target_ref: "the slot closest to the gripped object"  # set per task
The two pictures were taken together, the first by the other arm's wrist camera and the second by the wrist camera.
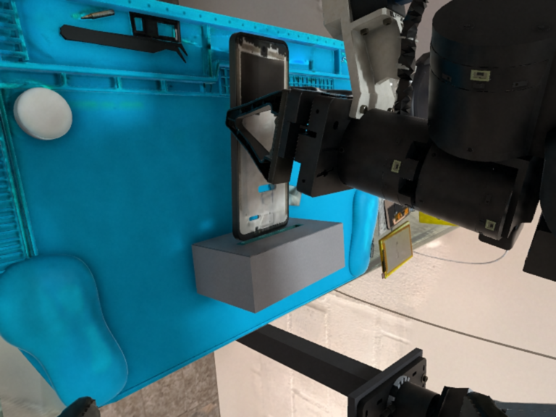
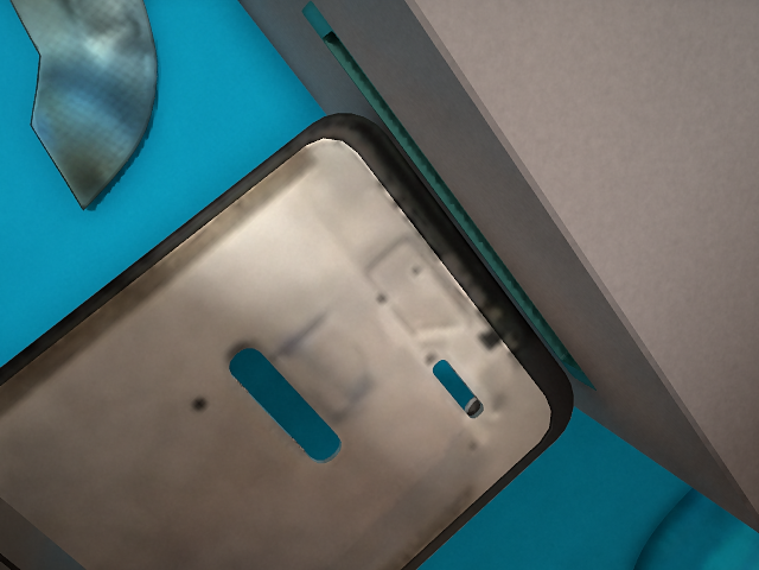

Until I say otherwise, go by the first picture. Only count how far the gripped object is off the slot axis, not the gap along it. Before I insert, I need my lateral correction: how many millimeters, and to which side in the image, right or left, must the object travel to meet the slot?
9 mm, right
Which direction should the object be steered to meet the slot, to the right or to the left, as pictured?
It should be steered to the right.
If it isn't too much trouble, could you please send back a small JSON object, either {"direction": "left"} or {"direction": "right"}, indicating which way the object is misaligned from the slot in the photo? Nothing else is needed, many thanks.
{"direction": "left"}
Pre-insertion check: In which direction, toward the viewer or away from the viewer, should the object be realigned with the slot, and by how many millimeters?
Away from the viewer, 3 mm
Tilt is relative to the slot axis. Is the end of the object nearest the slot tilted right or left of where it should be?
left
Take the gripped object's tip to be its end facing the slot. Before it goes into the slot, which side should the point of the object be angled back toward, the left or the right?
It should be angled back toward the right.
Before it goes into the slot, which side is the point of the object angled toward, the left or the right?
It's angled toward the left.
